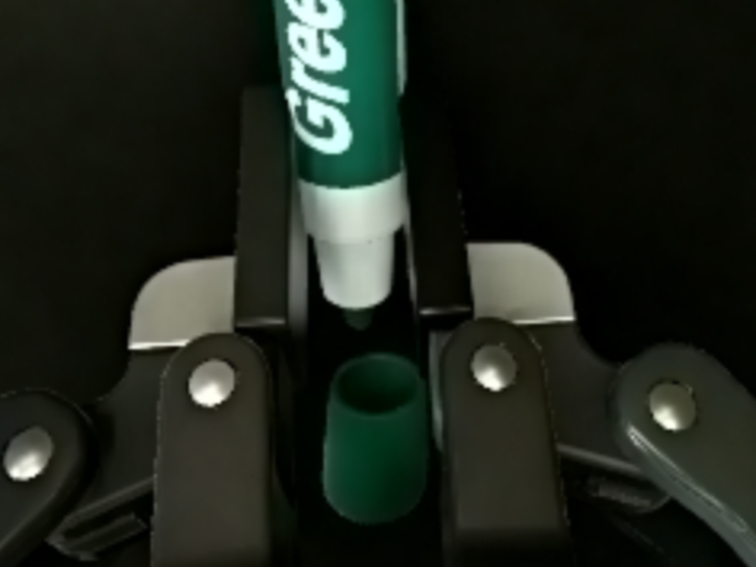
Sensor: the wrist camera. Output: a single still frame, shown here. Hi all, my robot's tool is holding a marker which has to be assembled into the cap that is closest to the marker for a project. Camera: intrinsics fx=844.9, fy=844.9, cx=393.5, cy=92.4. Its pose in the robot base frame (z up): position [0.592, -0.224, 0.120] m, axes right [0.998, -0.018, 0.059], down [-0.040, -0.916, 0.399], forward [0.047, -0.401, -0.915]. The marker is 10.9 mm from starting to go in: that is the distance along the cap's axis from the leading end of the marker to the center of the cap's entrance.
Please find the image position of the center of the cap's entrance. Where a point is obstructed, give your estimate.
(378, 383)
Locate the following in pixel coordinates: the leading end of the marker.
(359, 323)
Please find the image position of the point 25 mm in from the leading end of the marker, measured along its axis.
(351, 191)
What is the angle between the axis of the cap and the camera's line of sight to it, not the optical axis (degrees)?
47.5
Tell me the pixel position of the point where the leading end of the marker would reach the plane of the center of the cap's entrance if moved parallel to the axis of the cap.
(362, 375)
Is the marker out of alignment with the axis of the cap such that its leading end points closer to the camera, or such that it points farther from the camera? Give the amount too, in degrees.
0.2° farther
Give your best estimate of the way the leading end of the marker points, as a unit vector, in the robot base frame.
[0.02, -1.00, 0.00]
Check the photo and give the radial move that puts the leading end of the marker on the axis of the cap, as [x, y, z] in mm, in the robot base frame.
[2.7, 0.0, 2.0]
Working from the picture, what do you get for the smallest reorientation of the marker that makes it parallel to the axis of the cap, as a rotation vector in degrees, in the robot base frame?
[0, 0, -1]
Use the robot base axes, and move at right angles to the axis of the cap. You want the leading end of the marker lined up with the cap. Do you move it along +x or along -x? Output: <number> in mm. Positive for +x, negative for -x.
+3
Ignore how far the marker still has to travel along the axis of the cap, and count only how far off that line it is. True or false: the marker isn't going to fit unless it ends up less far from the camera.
True
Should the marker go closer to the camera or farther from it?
Closer
